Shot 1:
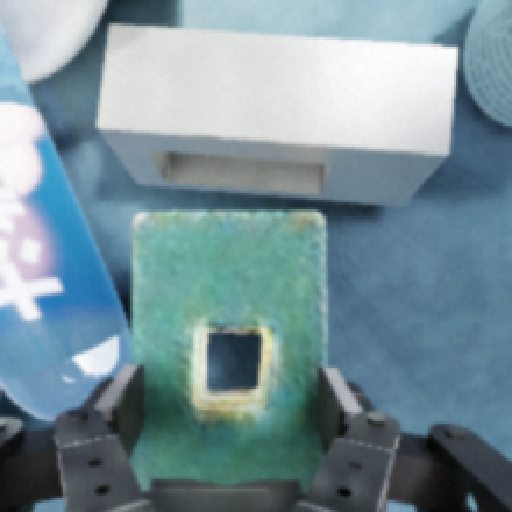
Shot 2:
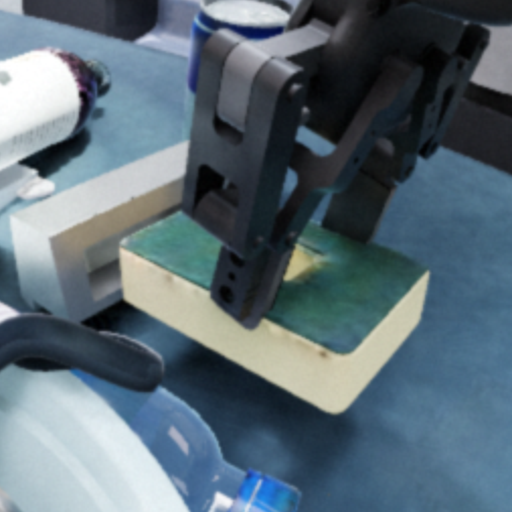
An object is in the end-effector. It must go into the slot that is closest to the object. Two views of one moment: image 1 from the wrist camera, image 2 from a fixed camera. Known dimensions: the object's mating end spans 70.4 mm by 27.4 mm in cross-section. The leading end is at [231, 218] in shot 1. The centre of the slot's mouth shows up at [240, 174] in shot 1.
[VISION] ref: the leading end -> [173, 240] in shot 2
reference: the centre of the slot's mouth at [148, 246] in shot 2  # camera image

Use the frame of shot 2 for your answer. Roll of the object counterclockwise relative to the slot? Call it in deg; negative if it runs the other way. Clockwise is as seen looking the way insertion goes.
-3.3
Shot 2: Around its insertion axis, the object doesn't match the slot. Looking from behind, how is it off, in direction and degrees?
Clockwise by 3.3°
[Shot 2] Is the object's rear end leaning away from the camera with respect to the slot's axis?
Yes
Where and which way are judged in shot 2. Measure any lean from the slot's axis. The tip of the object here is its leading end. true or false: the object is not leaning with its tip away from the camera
true
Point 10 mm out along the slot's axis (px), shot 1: [238, 197]
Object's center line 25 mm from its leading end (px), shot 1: [231, 283]
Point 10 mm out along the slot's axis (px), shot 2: [161, 251]
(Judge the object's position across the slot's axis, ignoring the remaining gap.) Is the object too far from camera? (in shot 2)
No
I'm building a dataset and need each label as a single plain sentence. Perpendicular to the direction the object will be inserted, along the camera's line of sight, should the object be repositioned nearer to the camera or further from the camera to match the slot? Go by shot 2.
It should be repositioned further from the camera.
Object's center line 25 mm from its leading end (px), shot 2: [215, 258]
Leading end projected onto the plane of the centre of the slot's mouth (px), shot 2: [143, 227]
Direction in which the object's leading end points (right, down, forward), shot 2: [-0.78, -0.36, 0.52]
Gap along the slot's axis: 22.5 mm
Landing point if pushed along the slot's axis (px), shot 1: [237, 161]
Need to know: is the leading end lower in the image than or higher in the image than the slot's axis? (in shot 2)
Higher
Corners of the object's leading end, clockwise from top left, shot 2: [116, 240], [221, 189], [221, 240], [121, 296]
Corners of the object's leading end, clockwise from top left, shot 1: [136, 208], [323, 209], [310, 227], [153, 226]
